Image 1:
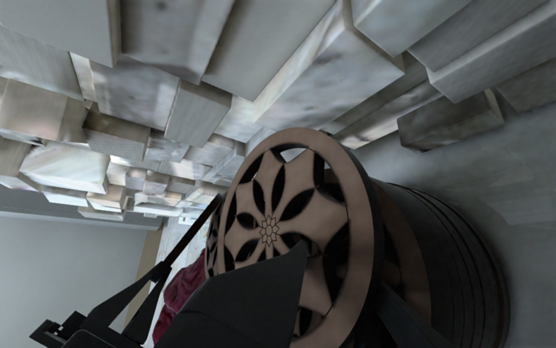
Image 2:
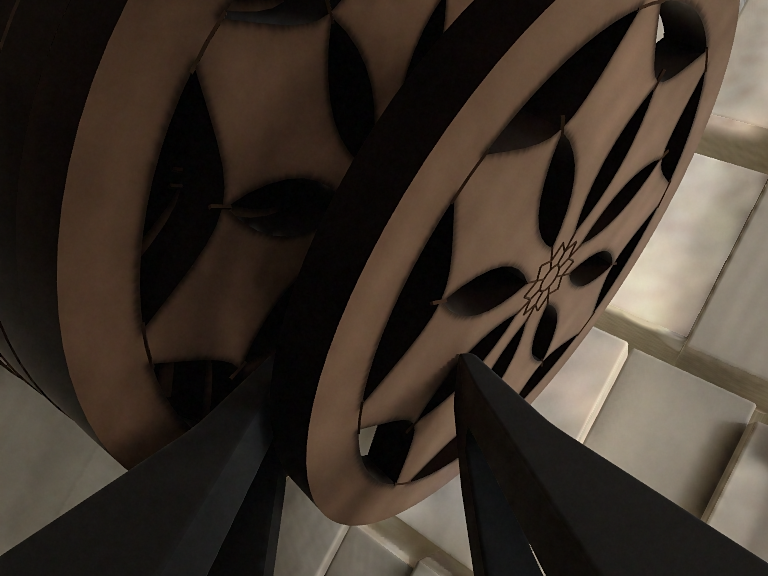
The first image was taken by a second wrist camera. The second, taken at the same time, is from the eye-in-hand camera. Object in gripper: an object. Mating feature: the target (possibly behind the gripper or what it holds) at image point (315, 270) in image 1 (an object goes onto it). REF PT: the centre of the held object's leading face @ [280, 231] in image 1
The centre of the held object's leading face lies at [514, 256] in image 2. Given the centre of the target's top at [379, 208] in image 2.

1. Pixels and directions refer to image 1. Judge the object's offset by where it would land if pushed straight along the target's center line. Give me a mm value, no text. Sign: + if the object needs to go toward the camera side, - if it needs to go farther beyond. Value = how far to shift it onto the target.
8.2
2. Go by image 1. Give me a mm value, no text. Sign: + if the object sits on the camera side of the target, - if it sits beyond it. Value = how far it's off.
-8.2
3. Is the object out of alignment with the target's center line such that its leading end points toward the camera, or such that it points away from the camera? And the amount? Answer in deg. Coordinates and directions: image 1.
away, 9°
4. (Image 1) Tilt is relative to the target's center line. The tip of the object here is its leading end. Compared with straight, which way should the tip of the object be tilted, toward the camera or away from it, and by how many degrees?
Toward the camera, 9°
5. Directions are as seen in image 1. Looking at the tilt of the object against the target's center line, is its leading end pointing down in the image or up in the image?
up
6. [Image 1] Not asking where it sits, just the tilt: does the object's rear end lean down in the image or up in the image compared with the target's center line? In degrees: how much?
down, 2°
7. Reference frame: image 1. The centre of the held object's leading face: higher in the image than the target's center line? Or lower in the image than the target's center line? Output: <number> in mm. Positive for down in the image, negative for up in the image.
-22.0
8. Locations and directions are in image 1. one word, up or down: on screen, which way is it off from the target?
up
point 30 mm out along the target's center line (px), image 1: [276, 269]
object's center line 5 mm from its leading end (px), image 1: [274, 231]
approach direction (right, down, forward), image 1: [0.84, 0.23, 0.49]
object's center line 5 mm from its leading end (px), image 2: [532, 267]
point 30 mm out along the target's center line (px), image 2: [506, 264]
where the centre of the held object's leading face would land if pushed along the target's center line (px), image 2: [427, 219]
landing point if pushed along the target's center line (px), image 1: [308, 234]
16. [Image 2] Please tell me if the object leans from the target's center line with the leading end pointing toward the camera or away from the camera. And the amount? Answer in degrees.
away, 5°
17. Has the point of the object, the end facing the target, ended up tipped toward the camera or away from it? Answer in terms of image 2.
Away from it
